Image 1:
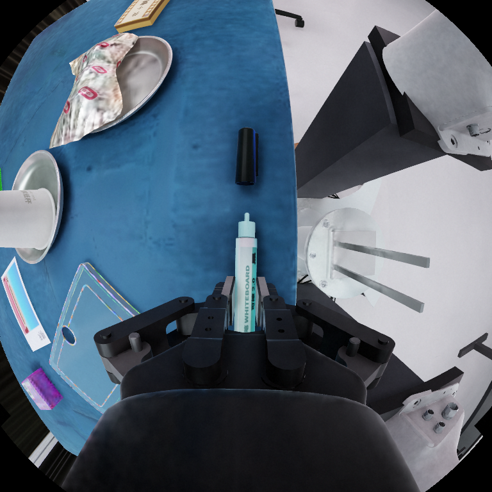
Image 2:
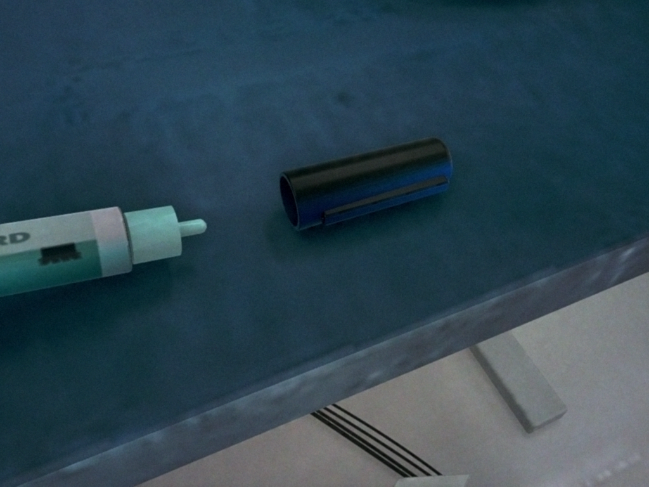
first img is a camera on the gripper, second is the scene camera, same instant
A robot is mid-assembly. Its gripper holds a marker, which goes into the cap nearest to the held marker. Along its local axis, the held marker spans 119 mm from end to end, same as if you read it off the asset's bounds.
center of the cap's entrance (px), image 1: x=245, y=183
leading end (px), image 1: x=247, y=212
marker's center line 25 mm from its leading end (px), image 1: x=246, y=245
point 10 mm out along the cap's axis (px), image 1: x=245, y=196
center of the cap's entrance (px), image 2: x=288, y=201
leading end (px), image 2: x=206, y=225
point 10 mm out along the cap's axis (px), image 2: x=253, y=211
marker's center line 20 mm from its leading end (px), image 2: x=124, y=239
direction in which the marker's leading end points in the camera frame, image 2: [0.91, -0.18, 0.38]
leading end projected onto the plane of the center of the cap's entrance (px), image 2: x=291, y=201
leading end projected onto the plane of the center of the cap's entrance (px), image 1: x=247, y=183
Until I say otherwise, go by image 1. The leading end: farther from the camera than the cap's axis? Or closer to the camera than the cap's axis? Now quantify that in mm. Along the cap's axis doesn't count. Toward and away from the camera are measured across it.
1.7 mm closer
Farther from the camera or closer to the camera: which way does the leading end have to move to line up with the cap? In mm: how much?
1.7 mm farther
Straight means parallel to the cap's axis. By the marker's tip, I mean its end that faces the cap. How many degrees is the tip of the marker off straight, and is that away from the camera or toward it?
9°, away from the camera
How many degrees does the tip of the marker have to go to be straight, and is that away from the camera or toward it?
9°, toward the camera
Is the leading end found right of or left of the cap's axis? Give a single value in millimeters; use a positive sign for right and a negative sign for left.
+1.7
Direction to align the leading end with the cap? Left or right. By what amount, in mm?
1.7 mm left
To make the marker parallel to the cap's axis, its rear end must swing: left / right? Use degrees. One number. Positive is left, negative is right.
0
